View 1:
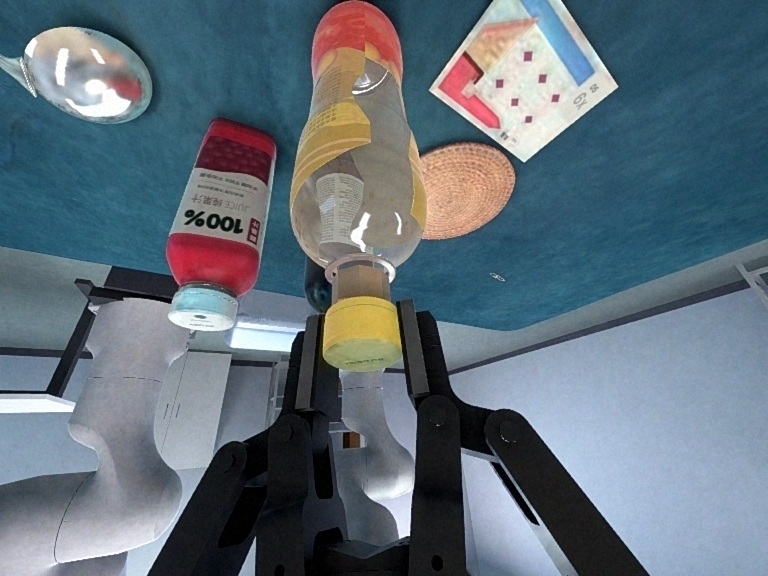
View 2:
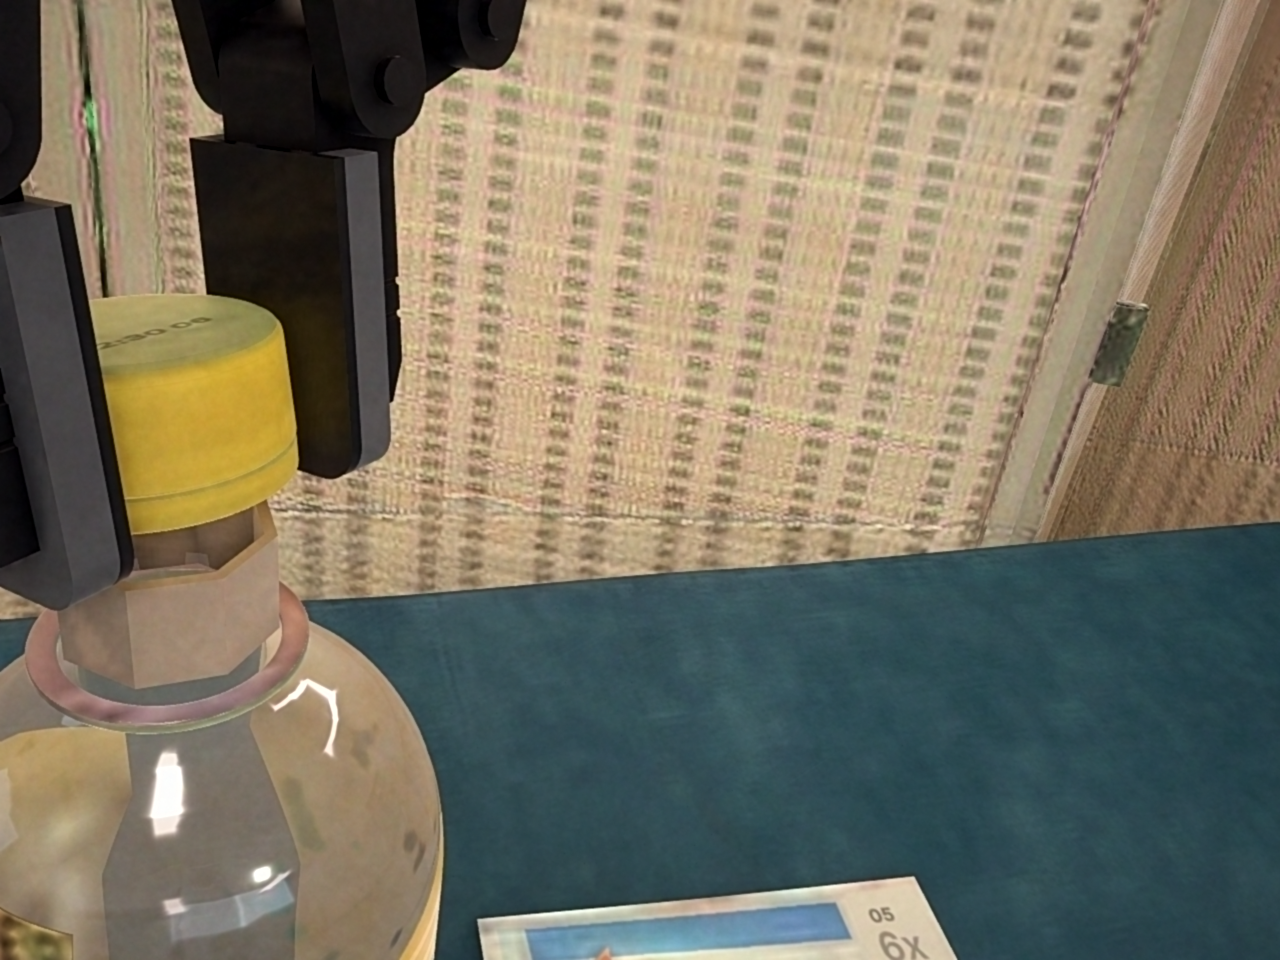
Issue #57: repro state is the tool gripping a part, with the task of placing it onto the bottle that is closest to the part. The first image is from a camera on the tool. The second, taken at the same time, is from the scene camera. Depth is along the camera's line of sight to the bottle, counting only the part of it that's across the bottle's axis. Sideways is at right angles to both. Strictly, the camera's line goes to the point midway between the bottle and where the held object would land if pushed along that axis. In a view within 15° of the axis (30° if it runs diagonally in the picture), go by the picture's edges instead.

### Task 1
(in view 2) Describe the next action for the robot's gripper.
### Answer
Tilt the part's rear end 4° right and 9° closer to the camera, pivoting on its leading end. Shift the part 2 mm closer to the camera. Then slide it straight on.
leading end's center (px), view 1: (363, 317)
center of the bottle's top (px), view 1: (361, 307)
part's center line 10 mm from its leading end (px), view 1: (363, 339)
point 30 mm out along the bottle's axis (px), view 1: (363, 381)
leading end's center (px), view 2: (158, 476)
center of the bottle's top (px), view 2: (164, 524)
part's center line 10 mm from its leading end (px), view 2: (145, 391)
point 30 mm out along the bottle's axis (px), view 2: (145, 275)
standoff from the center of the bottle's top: 5 mm
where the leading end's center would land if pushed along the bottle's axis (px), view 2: (161, 515)
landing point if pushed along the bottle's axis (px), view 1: (362, 306)
